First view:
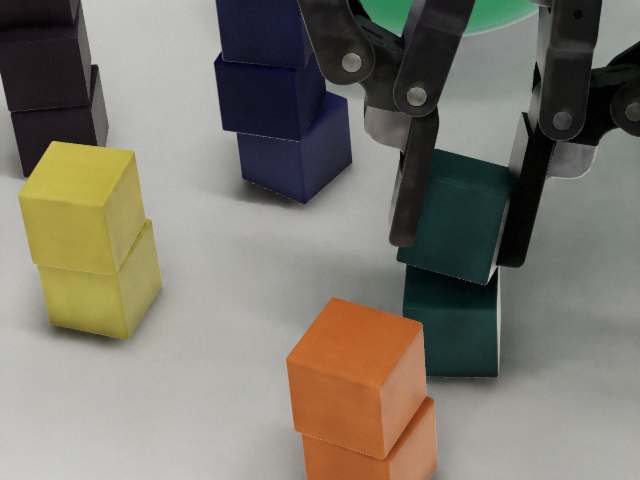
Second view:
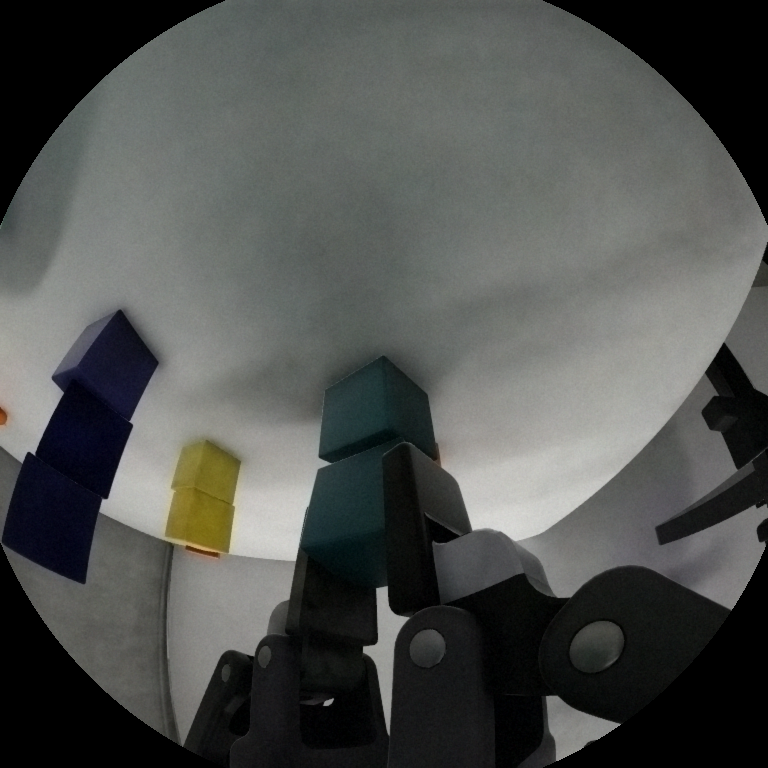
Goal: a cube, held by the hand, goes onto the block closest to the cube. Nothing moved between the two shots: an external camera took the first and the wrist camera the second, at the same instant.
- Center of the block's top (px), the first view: (451, 278)
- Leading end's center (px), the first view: (450, 258)
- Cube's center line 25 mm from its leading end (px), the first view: (469, 173)
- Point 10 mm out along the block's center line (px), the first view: (450, 251)
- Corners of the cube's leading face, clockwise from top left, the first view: (416, 232), (504, 256), (486, 286), (394, 261)
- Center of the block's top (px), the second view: (379, 460)
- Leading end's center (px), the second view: (380, 483)
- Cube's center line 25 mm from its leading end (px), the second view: (379, 563)
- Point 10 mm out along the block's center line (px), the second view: (380, 493)
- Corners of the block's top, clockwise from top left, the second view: (316, 458), (388, 427), (439, 460), (373, 482)
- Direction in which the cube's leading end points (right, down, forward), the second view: [-0.01, -0.45, 0.89]
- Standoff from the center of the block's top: 7.1 mm
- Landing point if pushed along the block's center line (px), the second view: (379, 460)
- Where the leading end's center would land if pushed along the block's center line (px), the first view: (451, 278)

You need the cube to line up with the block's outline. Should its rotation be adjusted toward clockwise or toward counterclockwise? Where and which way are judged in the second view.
It should be adjusted toward counterclockwise.

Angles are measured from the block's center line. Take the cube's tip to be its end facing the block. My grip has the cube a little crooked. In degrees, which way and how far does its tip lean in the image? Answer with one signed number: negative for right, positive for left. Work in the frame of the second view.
-1.8°

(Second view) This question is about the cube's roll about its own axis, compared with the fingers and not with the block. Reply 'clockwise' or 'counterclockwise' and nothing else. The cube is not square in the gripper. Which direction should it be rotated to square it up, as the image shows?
counterclockwise

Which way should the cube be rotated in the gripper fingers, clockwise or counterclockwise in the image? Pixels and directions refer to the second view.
Counterclockwise

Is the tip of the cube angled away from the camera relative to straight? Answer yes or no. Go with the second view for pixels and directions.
yes

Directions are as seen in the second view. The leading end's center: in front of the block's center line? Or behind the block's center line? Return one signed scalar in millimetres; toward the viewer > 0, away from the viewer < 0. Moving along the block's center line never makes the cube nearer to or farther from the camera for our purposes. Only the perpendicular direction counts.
0.0

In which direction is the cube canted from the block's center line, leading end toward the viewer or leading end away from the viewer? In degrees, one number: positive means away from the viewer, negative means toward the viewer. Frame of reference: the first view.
-18.7

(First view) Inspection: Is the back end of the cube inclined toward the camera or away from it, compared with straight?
The back end is inclined 18.7° away from the camera.
